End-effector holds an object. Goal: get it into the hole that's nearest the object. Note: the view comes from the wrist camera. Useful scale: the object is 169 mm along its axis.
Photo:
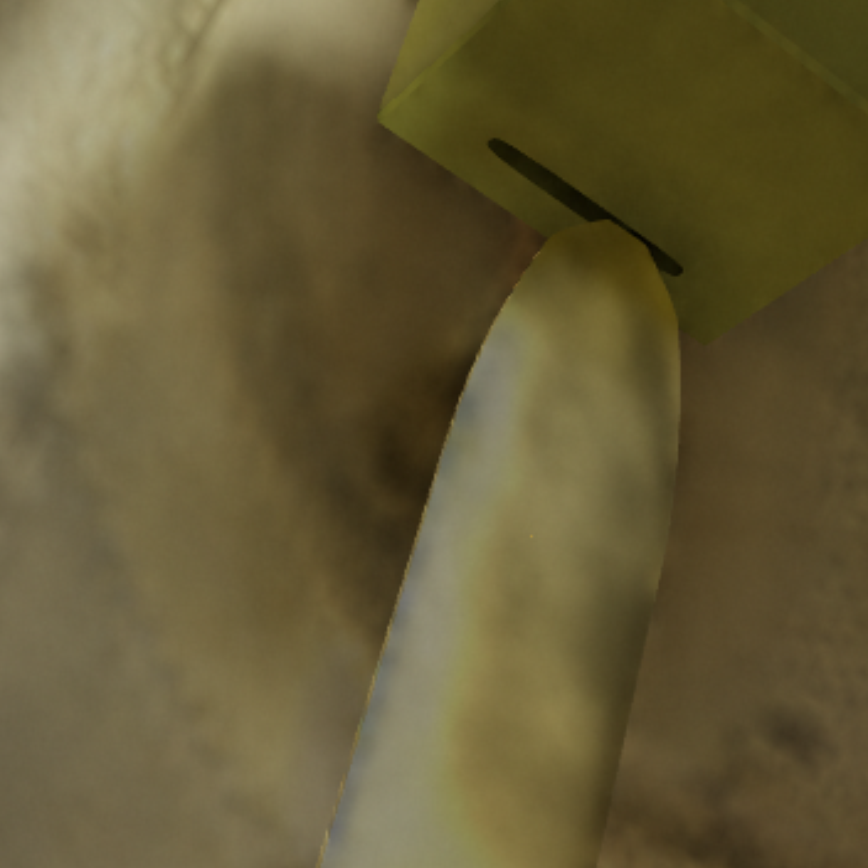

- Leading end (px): (627, 235)
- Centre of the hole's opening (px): (587, 209)
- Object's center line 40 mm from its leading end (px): (503, 689)
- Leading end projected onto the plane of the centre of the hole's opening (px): (644, 166)
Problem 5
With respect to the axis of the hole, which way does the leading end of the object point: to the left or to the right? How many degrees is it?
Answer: 0 deg
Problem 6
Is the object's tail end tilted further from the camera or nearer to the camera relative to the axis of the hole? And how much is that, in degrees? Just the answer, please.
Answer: Nearer, 1 deg
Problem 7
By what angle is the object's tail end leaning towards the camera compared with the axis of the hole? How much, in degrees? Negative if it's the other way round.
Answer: 1
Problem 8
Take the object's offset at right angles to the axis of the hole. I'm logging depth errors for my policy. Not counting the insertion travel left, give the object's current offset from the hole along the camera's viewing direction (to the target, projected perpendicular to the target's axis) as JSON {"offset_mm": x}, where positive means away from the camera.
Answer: {"offset_mm": -6}
